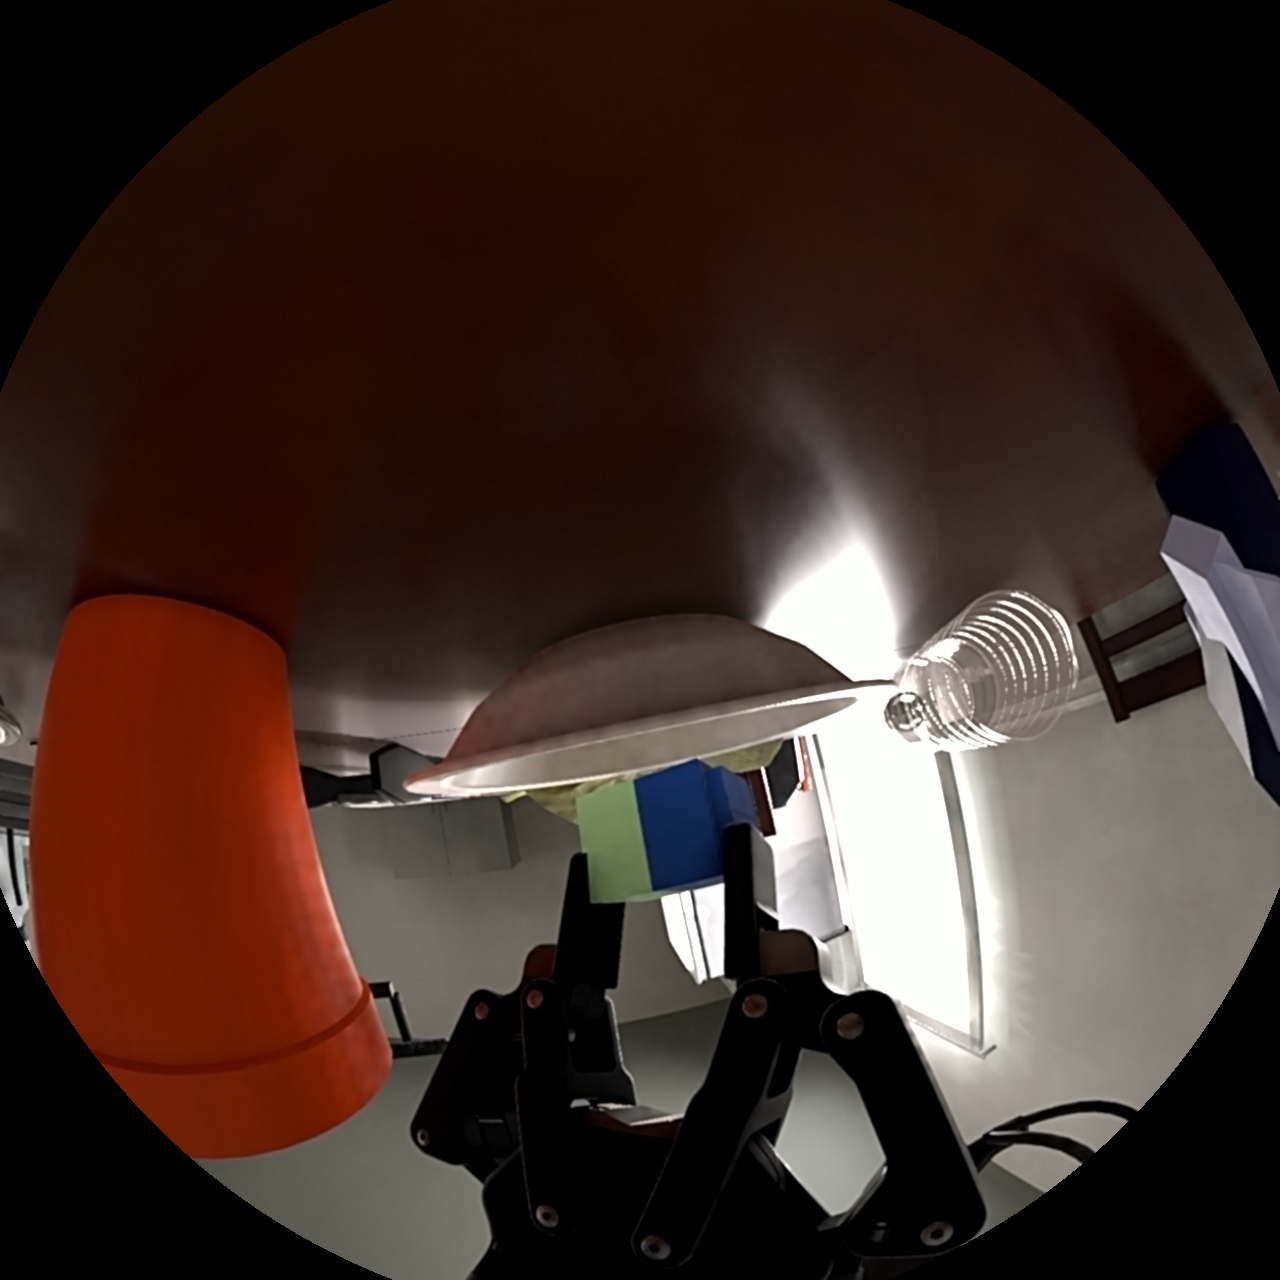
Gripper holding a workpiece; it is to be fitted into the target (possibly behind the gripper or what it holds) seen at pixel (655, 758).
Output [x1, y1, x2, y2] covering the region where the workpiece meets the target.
[330, 380, 1040, 1090]
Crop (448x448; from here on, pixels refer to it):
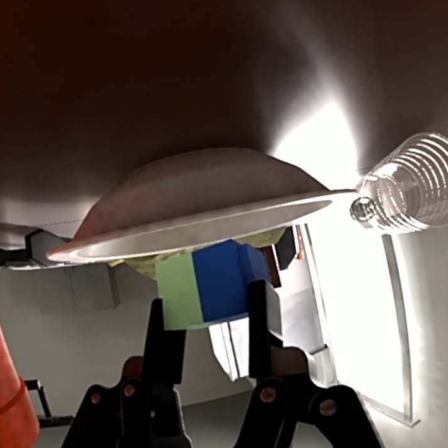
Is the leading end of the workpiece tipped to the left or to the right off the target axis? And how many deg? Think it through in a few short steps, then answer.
Leading end at (207,258)
30 mm back along its center line: (218,319)
If it were straight, that would be at (219,318)
The difference has a component of 0.7 px to the left
At about 2.19 px/mm, that's 0.7 / 2.19 = 0.3 mm
Its back end leans asin(0.3 / 30) = 1° that way, so its leading end points to the right
Answer: 1° right
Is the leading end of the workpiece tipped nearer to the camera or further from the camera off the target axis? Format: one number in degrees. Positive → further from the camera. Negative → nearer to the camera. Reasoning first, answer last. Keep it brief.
If it were straight, the workpiece would be seen about 90° from end-on
It's seen about 74° from end-on
Its back end leans 90 - 74 = 16° nearer to the camera, so its leading end points further from the camera
Answer: 16
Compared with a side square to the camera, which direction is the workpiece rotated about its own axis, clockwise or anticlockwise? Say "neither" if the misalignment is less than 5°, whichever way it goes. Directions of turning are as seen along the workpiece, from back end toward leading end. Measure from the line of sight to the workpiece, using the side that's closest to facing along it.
Anticlockwise
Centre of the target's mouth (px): (205,238)
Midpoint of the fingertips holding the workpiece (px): (214,294)
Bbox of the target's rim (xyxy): [64, 199, 340, 259]
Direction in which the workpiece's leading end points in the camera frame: [-0.16, -0.81, 0.57]
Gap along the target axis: 8.9 mm
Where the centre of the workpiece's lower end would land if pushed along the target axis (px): (203,240)
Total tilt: 17°
